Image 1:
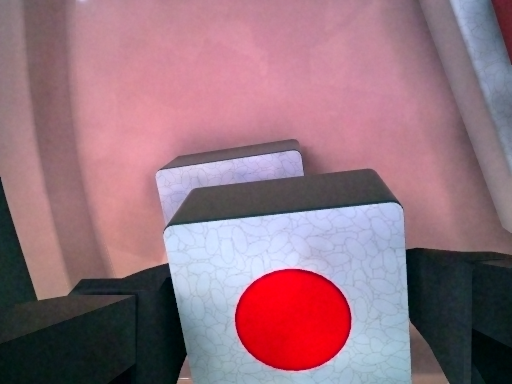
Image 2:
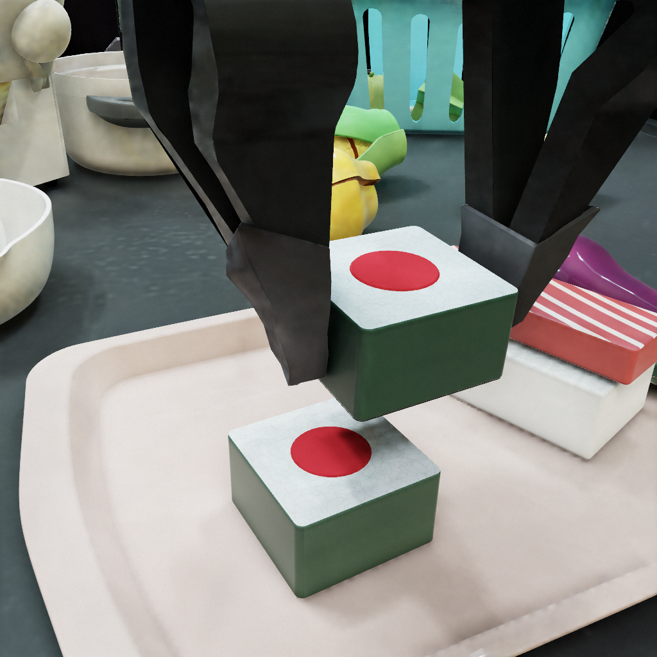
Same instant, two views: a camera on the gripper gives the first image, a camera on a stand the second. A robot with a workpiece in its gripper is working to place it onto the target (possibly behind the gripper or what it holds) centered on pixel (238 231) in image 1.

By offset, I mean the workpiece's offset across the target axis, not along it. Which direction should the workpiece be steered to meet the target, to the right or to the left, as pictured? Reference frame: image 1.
It should be steered to the left.
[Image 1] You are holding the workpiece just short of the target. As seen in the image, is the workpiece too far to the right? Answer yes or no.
Yes
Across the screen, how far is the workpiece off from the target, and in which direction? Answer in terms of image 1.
13 mm to the right
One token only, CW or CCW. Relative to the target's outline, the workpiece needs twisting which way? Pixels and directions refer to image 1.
CCW
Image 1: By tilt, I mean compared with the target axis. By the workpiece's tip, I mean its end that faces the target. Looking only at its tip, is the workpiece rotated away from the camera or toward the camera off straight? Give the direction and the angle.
Toward the camera, 3°
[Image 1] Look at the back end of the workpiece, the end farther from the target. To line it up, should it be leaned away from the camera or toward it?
Toward it
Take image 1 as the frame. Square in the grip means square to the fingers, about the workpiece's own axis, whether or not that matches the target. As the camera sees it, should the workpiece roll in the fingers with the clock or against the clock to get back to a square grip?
with the clock
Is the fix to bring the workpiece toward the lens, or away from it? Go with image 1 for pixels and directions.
Away from the lens, 3 mm.
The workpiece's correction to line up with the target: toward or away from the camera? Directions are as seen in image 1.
Away
